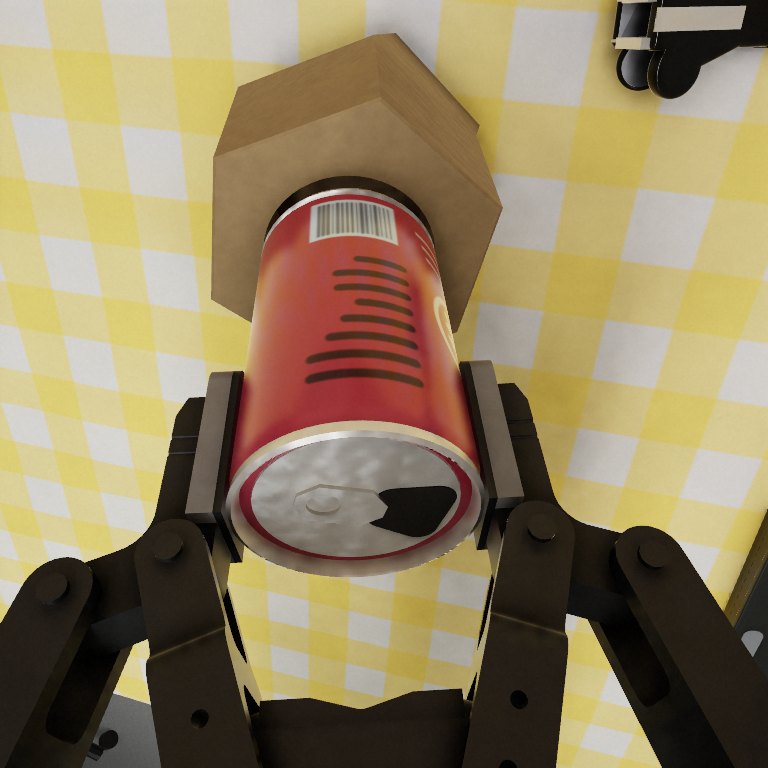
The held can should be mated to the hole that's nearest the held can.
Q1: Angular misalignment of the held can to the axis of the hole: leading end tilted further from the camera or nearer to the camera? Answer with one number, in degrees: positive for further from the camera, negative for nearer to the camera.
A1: -1
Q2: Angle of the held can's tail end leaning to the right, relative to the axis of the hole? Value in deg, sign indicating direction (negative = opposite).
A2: 1
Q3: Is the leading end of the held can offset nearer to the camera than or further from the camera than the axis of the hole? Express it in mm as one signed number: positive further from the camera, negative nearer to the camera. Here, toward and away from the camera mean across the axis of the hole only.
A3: -3.5
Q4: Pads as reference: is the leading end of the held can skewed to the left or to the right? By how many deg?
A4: 0 degrees
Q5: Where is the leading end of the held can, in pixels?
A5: (349, 265)
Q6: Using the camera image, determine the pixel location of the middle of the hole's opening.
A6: (349, 256)
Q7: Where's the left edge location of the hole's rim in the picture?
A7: (263, 256)
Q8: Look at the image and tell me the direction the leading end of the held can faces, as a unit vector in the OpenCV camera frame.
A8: [-0.06, -0.71, 0.70]
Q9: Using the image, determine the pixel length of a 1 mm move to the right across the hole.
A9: 3.2
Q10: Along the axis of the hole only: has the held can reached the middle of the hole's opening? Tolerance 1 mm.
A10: No
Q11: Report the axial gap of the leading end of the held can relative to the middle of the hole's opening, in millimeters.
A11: 10.3
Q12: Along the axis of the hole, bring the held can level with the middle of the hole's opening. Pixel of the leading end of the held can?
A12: (349, 247)
